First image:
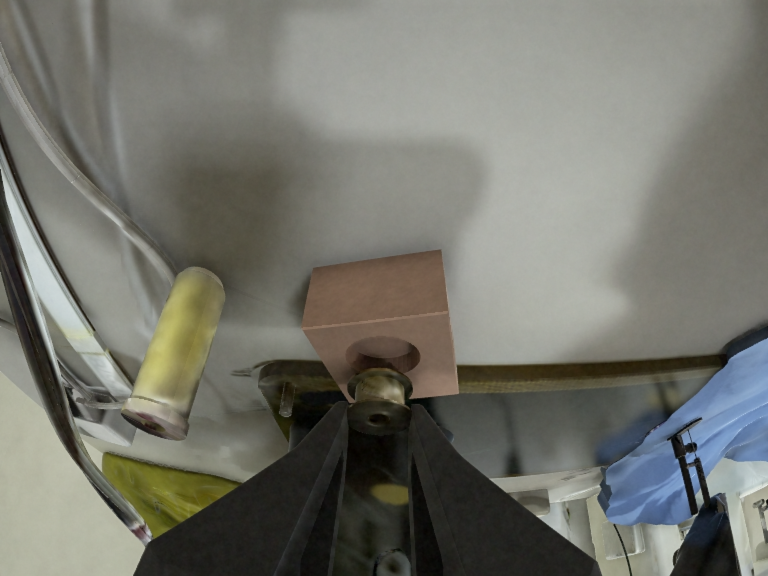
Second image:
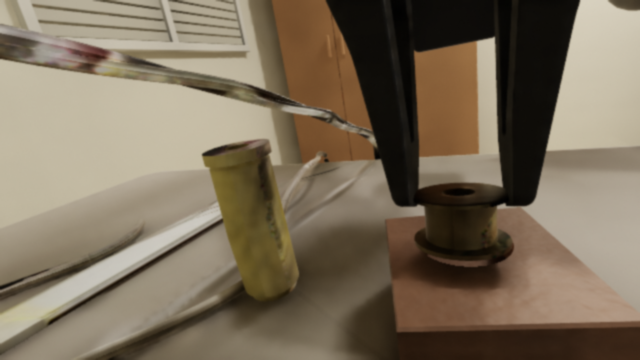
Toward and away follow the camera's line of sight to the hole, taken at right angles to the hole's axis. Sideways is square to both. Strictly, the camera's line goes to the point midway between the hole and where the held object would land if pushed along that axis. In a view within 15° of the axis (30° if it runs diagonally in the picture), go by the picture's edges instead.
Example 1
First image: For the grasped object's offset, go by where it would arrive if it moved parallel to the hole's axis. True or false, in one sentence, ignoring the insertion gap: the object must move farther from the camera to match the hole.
False, it must not move farther from the camera.
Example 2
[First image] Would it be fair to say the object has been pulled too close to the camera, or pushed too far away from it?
pushed
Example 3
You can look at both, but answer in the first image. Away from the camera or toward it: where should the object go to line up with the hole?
Toward it
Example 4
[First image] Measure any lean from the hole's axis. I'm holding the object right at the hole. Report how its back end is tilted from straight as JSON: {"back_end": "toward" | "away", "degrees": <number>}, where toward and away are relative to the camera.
{"back_end": "toward", "degrees": 7}
